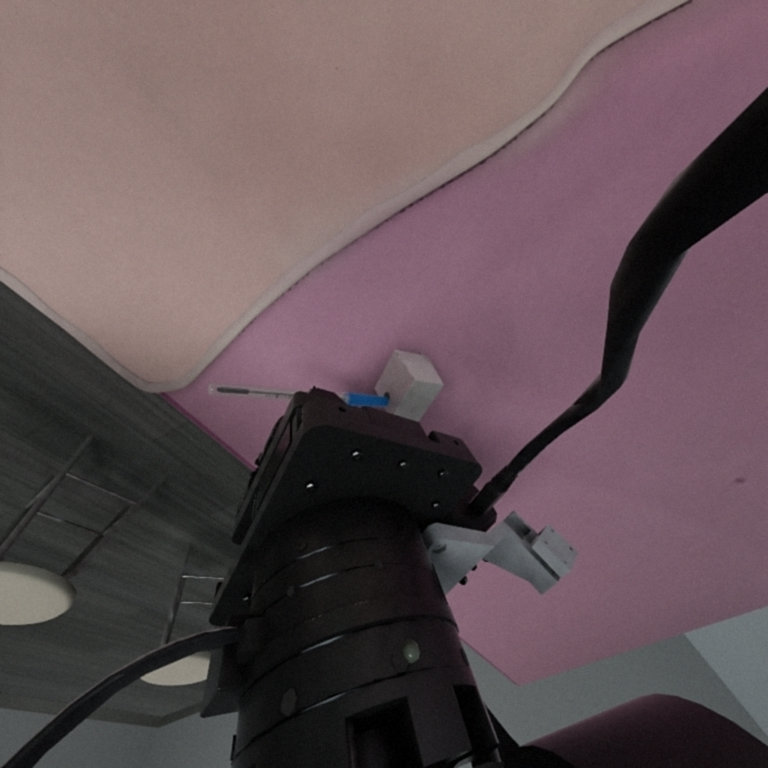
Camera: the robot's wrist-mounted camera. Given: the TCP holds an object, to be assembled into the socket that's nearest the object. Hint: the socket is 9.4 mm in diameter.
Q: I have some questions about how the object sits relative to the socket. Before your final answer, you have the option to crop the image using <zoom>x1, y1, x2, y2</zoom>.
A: <zoom>330, 360, 430, 460</zoom>
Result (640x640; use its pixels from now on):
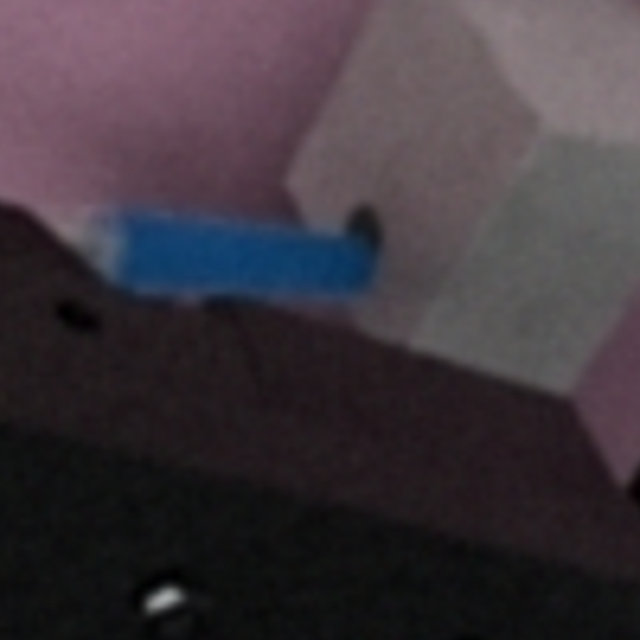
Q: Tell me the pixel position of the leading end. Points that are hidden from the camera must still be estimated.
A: x=356, y=267
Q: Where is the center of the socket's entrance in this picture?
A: x=361, y=240
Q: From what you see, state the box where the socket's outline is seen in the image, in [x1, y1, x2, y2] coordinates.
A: [342, 203, 381, 276]
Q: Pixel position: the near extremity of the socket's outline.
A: x=381, y=241
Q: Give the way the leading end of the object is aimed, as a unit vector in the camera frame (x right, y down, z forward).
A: [0.68, 0.10, 0.72]
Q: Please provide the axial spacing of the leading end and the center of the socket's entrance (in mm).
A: 2.4 mm
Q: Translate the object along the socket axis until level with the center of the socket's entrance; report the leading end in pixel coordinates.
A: x=372, y=268
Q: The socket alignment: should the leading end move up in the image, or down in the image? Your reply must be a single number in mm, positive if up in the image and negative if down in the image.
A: 3.5
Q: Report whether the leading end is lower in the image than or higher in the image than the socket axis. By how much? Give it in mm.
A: lower, 3.5 mm
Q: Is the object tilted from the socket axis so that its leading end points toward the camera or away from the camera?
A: away
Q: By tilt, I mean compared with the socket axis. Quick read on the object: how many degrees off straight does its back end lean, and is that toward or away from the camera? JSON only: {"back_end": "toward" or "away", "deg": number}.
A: {"back_end": "toward", "deg": 14}
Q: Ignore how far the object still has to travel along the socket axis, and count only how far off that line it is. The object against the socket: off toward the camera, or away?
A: toward the camera
